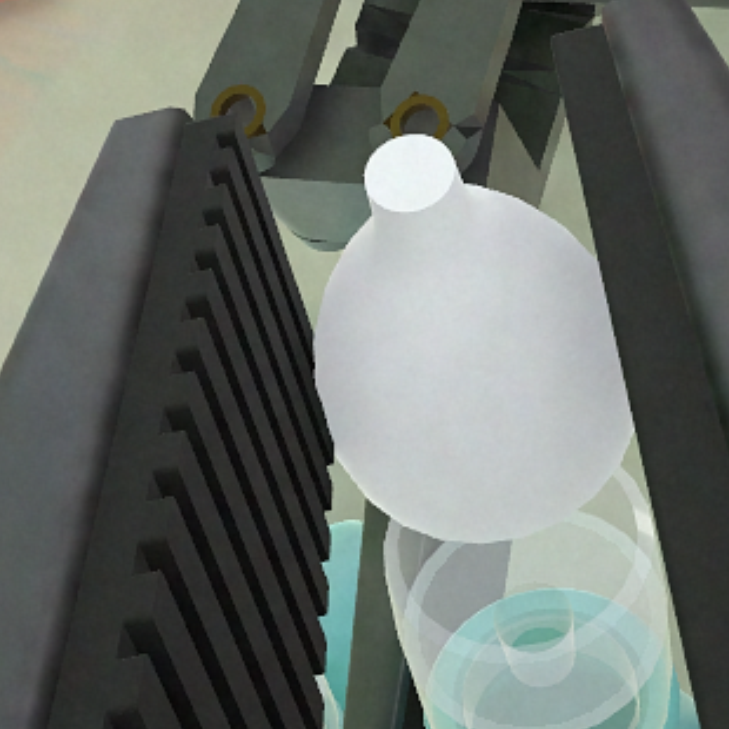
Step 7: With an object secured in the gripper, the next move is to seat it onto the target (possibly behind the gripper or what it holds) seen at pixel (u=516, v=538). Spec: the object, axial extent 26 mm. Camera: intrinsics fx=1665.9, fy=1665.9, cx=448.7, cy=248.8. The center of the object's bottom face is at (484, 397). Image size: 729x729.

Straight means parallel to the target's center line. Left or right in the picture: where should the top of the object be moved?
Right
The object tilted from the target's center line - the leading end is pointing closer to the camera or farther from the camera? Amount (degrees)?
farther, 12 degrees
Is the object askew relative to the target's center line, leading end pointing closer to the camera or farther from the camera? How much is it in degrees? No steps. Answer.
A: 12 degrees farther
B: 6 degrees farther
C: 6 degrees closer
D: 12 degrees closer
A
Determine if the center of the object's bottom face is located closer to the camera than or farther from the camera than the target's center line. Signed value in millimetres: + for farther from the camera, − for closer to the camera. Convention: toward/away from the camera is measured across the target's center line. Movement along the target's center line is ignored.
-0.4
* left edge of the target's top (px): (383, 568)
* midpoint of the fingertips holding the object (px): (436, 239)
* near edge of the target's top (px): (543, 658)
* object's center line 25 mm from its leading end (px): (414, 182)
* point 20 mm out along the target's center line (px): (476, 361)
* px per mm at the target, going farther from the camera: 12.1
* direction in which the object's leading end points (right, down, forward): [0.16, 0.50, 0.85]
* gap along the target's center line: 16.9 mm
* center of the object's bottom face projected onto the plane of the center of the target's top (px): (517, 543)
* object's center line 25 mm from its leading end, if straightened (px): (418, 104)
